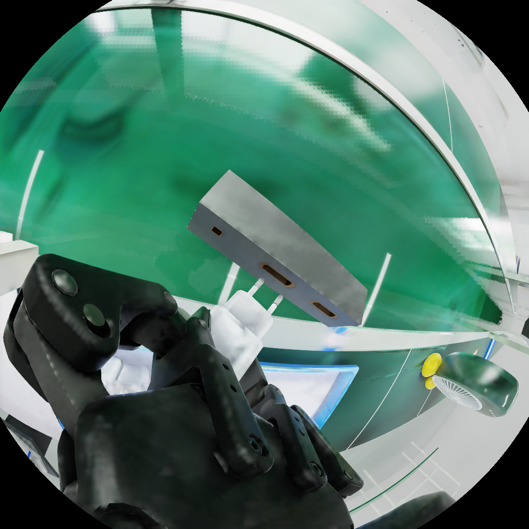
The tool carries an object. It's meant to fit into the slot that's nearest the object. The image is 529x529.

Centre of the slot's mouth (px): [277, 275]
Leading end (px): [272, 287]
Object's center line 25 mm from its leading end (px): [251, 312]
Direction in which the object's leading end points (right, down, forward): [0.57, -0.62, 0.53]
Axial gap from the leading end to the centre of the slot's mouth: 10 mm
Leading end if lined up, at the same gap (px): [272, 286]
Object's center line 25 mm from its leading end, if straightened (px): [259, 317]
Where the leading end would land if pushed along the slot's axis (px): [277, 275]
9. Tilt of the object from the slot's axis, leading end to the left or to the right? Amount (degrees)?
14° right
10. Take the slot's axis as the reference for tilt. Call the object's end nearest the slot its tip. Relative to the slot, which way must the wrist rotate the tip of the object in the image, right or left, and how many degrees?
Left, 14 degrees
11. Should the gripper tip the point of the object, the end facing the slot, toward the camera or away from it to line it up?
Toward the camera
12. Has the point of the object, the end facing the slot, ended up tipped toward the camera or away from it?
Away from it
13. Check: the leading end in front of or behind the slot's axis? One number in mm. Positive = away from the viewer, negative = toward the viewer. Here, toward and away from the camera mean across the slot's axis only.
0
